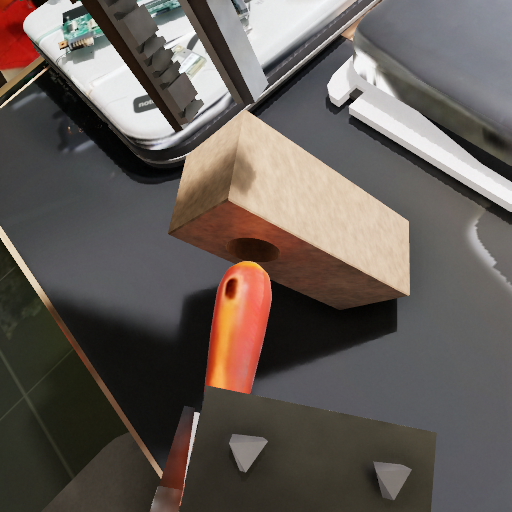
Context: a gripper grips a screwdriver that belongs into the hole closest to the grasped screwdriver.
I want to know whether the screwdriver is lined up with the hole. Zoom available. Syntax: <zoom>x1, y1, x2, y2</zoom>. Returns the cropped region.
<zoom>110, 180, 380, 450</zoom>
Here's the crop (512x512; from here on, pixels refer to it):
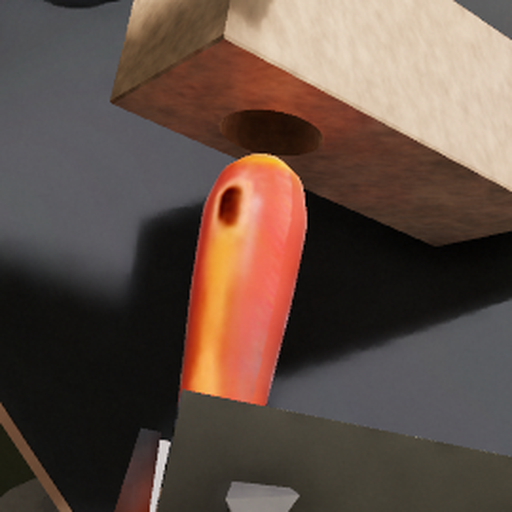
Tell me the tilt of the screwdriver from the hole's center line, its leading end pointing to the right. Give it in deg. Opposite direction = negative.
+1
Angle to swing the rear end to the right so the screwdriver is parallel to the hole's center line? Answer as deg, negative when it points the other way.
+1
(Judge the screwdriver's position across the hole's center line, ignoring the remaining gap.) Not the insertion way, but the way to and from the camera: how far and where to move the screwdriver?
4 mm farther from the camera
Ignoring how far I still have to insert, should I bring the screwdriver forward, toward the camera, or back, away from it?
I should bring it back.
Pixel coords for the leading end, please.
(265, 161)
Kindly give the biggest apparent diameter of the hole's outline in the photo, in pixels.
104 px
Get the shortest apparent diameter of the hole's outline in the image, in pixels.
44 px
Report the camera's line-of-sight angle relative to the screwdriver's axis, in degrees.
67°
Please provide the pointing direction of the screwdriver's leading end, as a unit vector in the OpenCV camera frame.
[0.16, -0.90, 0.41]
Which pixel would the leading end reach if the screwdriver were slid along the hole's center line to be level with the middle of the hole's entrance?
(270, 125)
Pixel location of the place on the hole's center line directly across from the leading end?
(265, 169)
